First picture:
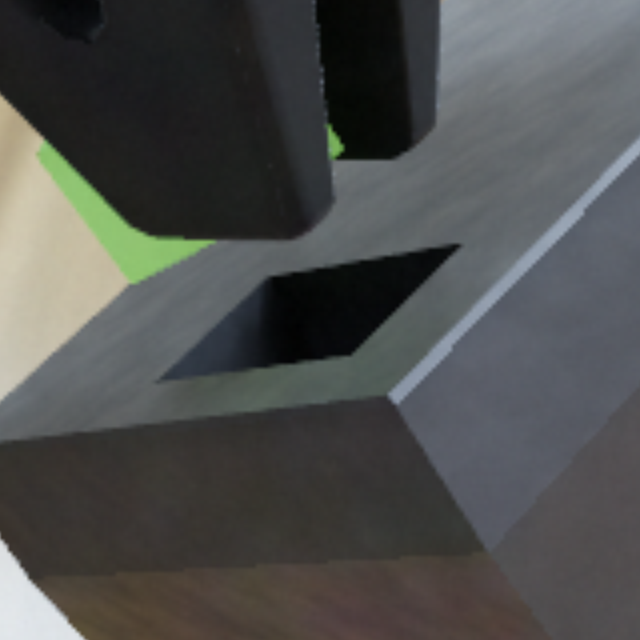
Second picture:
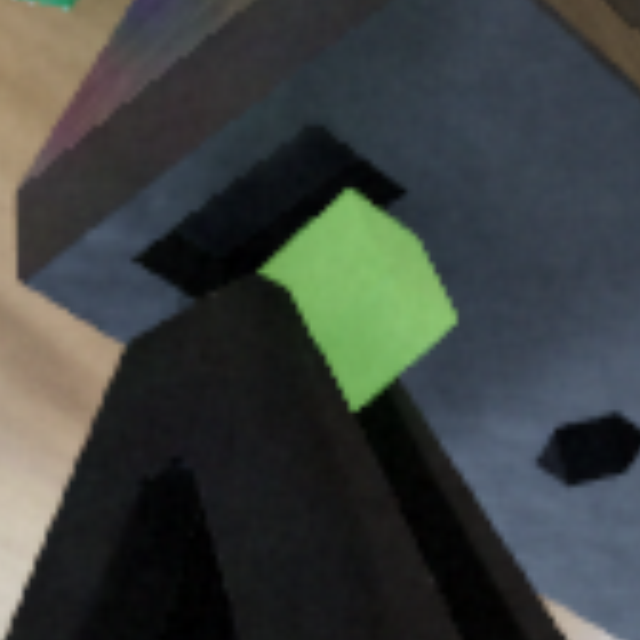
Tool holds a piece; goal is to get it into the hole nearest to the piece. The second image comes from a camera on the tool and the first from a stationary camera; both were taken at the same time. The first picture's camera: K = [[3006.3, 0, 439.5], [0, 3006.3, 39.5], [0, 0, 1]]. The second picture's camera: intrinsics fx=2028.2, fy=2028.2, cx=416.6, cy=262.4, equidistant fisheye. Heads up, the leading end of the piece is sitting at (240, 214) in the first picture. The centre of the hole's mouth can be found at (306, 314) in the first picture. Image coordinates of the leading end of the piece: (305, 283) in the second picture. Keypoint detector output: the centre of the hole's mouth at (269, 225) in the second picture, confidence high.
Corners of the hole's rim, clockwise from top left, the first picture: (154, 382), (266, 277), (464, 242), (351, 355)
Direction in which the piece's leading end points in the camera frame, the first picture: [0.58, 0.81, 0.10]
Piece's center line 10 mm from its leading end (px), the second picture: (344, 373)
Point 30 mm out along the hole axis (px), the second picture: (321, 540)
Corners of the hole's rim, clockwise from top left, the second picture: (131, 259), (314, 121), (408, 192), (228, 321)
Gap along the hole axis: 7 mm
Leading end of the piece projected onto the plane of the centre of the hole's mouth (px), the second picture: (294, 219)
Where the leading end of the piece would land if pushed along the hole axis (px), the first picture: (299, 306)
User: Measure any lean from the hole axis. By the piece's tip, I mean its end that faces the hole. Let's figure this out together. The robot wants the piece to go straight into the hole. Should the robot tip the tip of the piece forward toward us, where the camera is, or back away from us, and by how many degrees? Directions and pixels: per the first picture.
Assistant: Back away from us, 9 degrees.
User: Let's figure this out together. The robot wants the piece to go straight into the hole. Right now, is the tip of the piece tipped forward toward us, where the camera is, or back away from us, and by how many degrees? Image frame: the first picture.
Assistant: Forward toward us, 9 degrees.
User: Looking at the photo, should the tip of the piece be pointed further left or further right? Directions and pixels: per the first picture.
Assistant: It should be pointed further left.
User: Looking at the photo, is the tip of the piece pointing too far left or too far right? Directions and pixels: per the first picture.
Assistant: It's pointing too far right.
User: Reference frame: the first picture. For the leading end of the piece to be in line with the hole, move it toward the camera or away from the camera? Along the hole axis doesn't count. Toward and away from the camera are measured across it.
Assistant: Toward
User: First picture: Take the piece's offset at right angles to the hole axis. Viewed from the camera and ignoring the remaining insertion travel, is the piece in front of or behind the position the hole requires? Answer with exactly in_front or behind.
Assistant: behind
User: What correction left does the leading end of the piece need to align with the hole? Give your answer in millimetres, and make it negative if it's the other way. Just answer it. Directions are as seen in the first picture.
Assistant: 0
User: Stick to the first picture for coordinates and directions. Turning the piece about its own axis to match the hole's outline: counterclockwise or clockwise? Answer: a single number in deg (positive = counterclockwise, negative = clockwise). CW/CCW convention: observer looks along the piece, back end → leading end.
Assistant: 0
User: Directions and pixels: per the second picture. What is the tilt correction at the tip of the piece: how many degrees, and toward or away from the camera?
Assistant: 4° toward the camera
